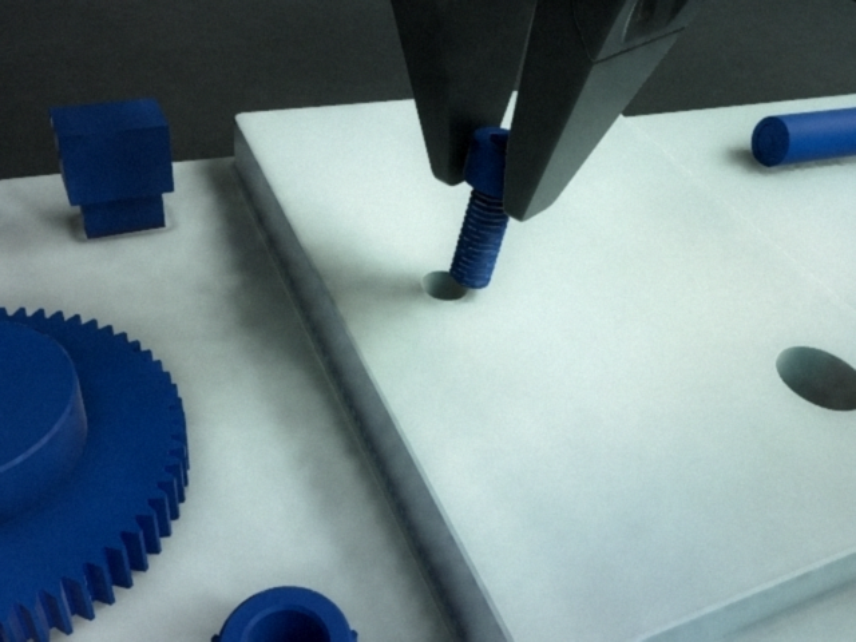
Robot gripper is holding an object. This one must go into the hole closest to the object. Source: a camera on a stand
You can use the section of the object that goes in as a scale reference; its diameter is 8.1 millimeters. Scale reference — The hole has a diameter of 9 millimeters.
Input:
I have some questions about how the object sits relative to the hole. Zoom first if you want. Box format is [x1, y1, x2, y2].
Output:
[320, 90, 590, 360]
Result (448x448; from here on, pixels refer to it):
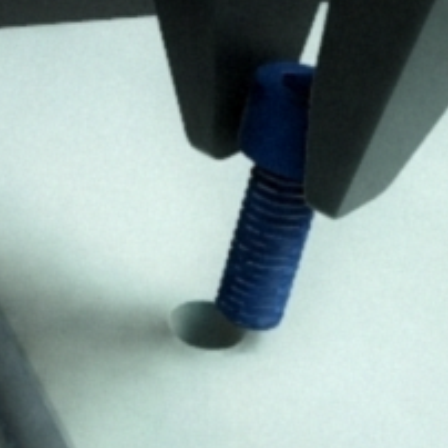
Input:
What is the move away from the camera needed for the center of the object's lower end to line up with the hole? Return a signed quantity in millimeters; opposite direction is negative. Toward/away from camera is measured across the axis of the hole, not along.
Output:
0.1
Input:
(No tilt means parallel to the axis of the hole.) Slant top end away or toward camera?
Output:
toward
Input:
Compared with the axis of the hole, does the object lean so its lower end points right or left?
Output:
left
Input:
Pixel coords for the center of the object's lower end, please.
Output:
(247, 312)
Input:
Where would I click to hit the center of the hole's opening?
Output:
(207, 323)
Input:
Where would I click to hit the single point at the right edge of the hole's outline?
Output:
(245, 331)
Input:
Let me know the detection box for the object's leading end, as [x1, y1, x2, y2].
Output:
[214, 292, 281, 332]
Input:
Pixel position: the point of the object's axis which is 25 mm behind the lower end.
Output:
(304, 115)
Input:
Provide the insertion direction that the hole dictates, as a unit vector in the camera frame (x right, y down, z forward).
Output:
[-0.13, 0.75, 0.65]
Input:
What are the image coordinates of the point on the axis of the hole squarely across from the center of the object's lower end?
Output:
(210, 304)
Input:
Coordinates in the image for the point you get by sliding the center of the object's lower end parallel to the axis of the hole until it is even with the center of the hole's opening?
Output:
(243, 331)
